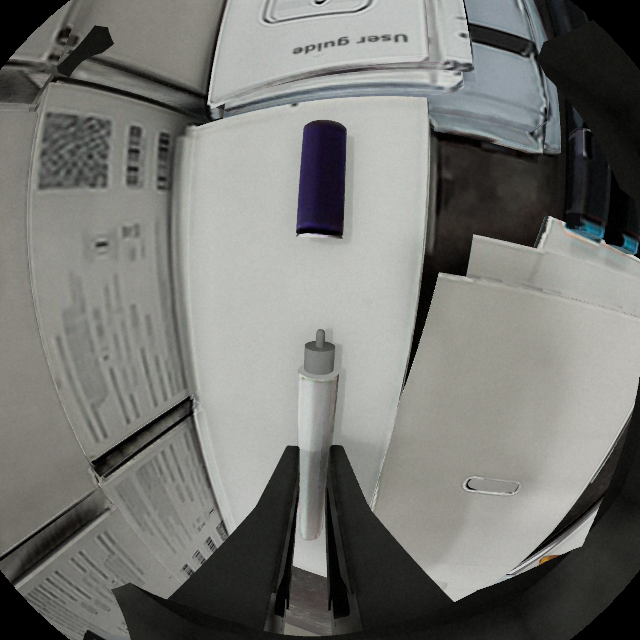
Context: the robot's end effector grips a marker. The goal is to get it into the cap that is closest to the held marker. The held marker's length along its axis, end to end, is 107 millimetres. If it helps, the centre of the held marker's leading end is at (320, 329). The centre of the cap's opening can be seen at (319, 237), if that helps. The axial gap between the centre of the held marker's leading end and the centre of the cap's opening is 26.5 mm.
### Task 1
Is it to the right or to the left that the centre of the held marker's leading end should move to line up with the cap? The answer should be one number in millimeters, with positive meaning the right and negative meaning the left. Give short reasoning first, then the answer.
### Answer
Leading end at (320, 329), cap at (319, 237)
Gap along the axis ≈ 26.5 mm
Pushed straight in, it lands at (325, 237)
Its miss has a component of 6.5 px to the right
Scale that way ≈ 3.64 px/mm
Offset = 6.5 / 3.64 = 1.8 mm
So: -1.8
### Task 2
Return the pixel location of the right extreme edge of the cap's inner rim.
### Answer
(338, 238)
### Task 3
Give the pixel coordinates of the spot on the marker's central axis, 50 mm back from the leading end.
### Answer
(313, 456)
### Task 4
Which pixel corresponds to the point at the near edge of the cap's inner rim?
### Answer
(319, 237)
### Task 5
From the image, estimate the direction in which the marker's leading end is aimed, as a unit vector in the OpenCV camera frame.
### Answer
[0.05, -0.96, -0.26]
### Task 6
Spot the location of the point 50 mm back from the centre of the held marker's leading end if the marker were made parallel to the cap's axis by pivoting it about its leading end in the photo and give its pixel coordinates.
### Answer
(313, 453)
